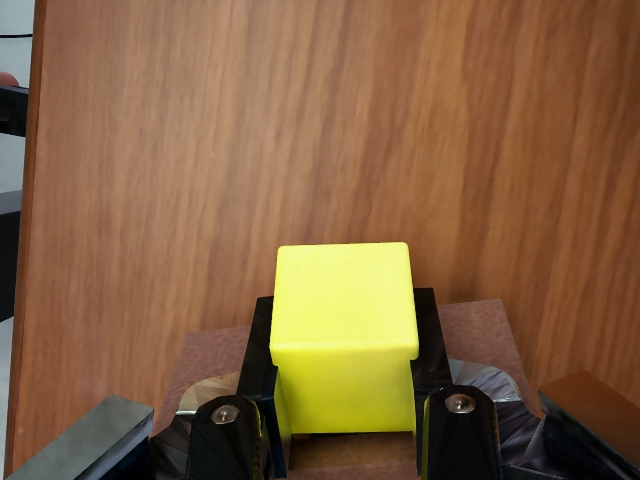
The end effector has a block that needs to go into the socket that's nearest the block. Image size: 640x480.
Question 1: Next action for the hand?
Tilt the block's back end 5.0° to the left and 10.6° further from the camera, pivoting on its leading end. Shift the block 2 mm to the right and 4 mm further from the camera. Then guide it straight in.
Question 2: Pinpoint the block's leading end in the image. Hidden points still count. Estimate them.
(350, 378)
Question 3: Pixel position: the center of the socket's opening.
(360, 382)
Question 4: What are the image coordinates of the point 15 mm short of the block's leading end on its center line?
(347, 335)
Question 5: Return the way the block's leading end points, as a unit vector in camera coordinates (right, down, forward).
[0.06, 0.76, 0.65]
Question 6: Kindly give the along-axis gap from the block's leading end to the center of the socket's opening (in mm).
5
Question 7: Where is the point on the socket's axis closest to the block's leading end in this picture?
(357, 367)
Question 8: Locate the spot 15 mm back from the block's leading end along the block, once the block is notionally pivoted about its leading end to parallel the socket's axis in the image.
(340, 328)
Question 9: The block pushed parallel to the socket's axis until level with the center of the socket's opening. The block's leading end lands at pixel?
(353, 394)
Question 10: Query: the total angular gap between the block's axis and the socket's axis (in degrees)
11.7
